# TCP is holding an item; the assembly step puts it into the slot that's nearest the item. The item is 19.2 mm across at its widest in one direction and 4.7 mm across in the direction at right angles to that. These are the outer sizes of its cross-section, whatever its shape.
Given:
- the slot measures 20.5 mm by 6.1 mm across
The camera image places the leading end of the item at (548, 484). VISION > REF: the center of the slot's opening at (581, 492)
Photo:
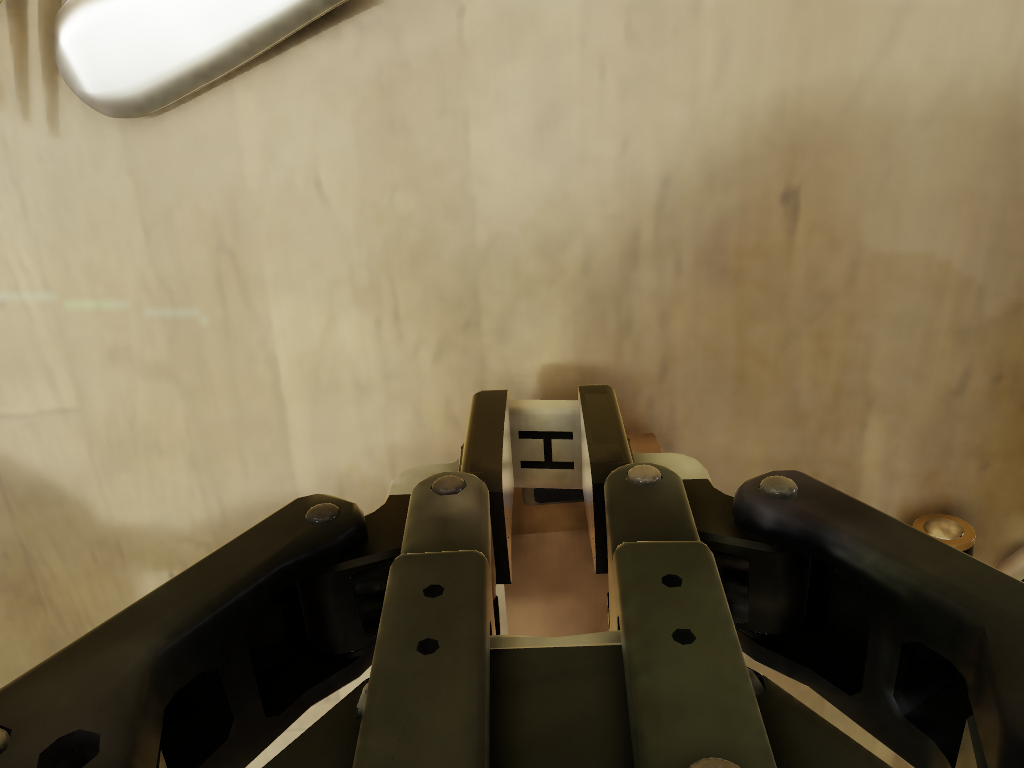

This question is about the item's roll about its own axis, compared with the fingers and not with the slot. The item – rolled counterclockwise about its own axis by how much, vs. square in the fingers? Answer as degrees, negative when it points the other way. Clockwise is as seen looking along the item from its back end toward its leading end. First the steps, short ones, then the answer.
Across its leading end, its midline runs from (505, 483) to (593, 485)
Square in the fingers, that would run from (504, 486) to (593, 482)
So it's rolled about 8° clockwise
Answer: -8
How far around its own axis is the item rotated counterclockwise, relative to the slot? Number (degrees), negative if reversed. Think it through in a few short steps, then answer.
Across its leading end, its midline runs from (505, 483) to (593, 485)
Matched to the slot, that would run from (504, 487) to (593, 481)
So it's rolled about 11° clockwise
Answer: -11
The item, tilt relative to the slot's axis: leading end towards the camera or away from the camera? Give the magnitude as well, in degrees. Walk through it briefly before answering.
If it were straight, the item would be seen about 59° from end-on
It's seen about 58° from end-on
Its back end leans 59 - 58 = 1° towards the camera, so its leading end points away from the camera
Answer: Away, 1°
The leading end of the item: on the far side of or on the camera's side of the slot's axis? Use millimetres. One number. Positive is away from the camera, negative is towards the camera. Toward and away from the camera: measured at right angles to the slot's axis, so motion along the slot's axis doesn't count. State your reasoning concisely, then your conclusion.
Leading end at (548, 484), slot at (581, 492)
Gap along the axis ≈ 2.4 mm
Pushed straight in, it lands at (549, 494)
Its miss has a component of 0.7 px towards the camera
Scale that way ≈ 2.46 px/mm
Offset = 0.7 / 2.46 = 0.3 mm
Answer: -0.3
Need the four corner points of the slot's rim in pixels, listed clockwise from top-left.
(533, 488), (627, 481), (632, 496), (535, 503)
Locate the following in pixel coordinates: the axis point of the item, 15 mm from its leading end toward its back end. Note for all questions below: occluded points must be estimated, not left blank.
(545, 422)
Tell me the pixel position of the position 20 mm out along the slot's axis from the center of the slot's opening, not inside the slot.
(579, 408)
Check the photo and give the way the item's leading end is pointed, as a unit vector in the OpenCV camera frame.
[0.06, 0.91, 0.42]
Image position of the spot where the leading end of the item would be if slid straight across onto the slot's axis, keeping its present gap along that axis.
(581, 482)
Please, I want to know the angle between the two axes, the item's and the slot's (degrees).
1°
